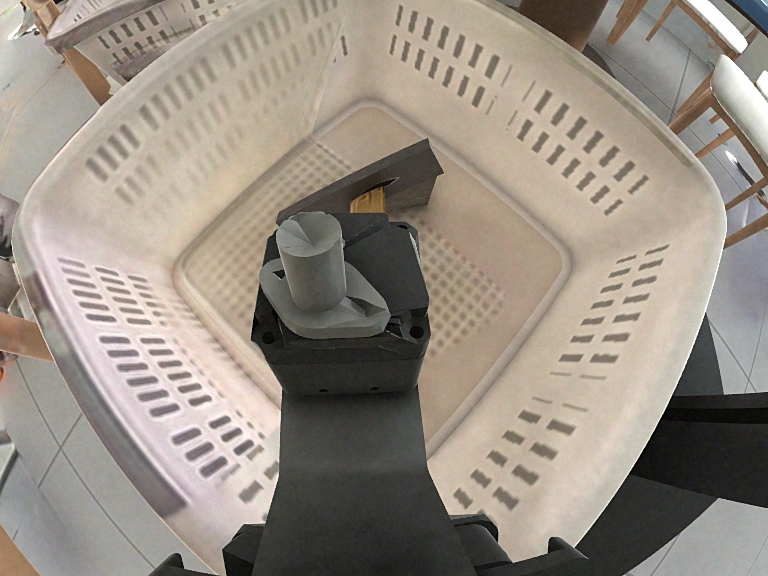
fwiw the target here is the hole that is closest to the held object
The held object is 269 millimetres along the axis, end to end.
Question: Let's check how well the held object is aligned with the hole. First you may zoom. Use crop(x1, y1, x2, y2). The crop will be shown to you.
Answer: crop(320, 140, 420, 240)
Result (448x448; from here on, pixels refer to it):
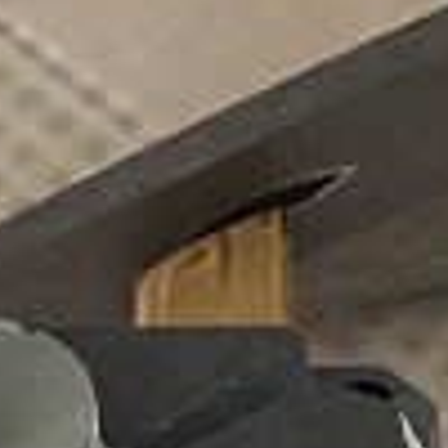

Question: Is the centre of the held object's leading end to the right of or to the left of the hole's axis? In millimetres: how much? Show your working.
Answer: Leading end at (210, 242), hole at (261, 208)
Gap along the axis ≈ 2.9 mm
Pushed straight in, it lands at (210, 232)
Its miss has a component of 50.6 px to the left
Scale that way ≈ 5.32 px/mm
Offset = 50.6 / 5.32 = 9.5 mm
Answer: left, 9.5 mm

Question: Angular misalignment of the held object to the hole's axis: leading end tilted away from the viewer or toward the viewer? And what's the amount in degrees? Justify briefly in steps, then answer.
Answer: Leading end at (210, 242)
20 mm back along its center line: (209, 306)
If it were straight, that would be at (208, 309)
The difference has a component of 3.4 px toward the viewer
At about 4.26 px/mm, that's 3.4 / 4.26 = 0.8 mm
Its rear end leans asin(0.8 / 20) = 2° that way, so its leading end points away from the viewer
Answer: away, 2°

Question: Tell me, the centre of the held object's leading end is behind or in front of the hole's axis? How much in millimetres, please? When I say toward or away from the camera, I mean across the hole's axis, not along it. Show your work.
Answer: Leading end at (210, 242), hole at (261, 208)
Gap along the axis ≈ 2.9 mm
Pushed straight in, it lands at (210, 232)
Its miss has a component of 24.2 px away from the viewer
Scale that way ≈ 4.21 px/mm
Offset = 24.2 / 4.21 = 5.7 mm
Answer: behind, 5.7 mm
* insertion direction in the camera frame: [-0.02, -0.80, 0.61]
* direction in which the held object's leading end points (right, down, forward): [-0.03, -0.77, 0.64]
